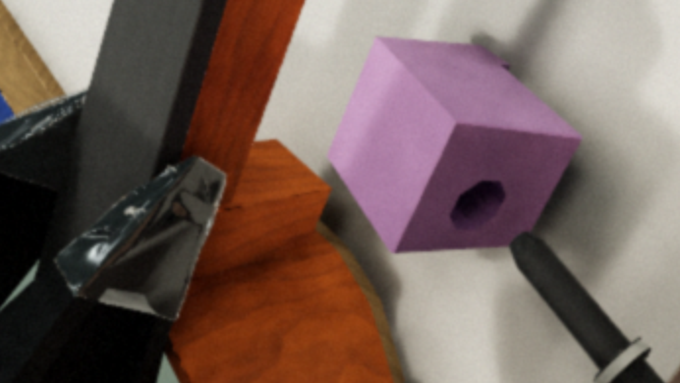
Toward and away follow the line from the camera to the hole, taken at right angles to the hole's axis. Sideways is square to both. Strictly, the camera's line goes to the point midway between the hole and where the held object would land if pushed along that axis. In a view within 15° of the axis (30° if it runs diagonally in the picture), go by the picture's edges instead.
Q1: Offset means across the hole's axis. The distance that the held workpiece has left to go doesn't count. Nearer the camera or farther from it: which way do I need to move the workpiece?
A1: Nearer the camera.

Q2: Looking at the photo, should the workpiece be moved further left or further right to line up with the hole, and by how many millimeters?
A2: Further left, 1.6 mm

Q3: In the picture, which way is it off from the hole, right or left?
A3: right

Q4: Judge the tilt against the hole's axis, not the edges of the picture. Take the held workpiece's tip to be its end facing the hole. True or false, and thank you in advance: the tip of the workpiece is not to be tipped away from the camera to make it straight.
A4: False

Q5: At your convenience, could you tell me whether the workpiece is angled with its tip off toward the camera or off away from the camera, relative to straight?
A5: Toward

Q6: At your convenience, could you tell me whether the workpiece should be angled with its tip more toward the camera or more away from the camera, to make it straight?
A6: Away
